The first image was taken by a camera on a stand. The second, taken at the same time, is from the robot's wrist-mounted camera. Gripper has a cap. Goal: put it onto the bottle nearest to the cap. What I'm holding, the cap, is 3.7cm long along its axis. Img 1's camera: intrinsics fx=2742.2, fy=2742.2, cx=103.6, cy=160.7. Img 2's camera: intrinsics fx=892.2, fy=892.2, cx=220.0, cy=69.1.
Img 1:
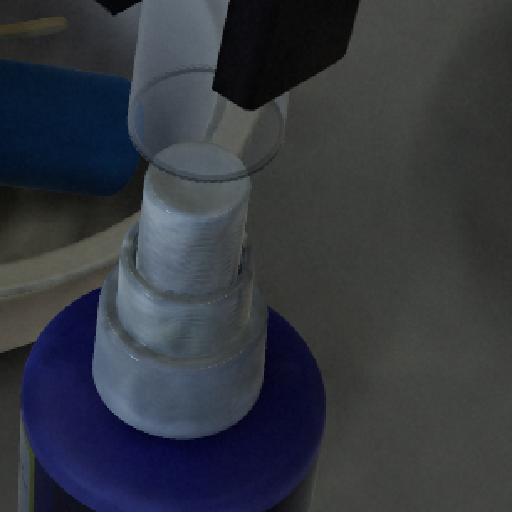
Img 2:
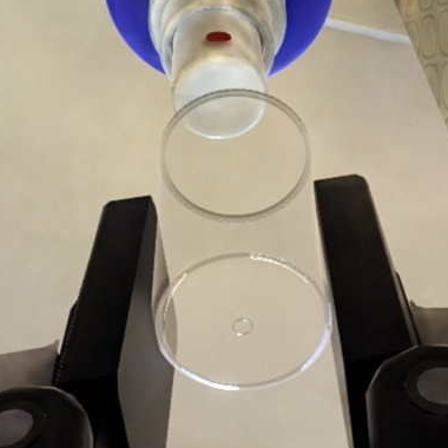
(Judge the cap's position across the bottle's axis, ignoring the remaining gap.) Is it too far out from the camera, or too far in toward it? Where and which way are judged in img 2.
Too far out from the camera, 1.9 mm.

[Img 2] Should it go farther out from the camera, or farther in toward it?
Farther in toward the camera, 1.9 mm.

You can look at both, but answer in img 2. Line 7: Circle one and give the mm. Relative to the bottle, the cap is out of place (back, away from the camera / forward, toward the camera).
Back, away from the camera, 1.9 mm

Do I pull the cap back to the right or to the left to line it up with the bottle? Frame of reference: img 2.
left

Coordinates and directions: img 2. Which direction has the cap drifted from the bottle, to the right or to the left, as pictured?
It has drifted to the right.
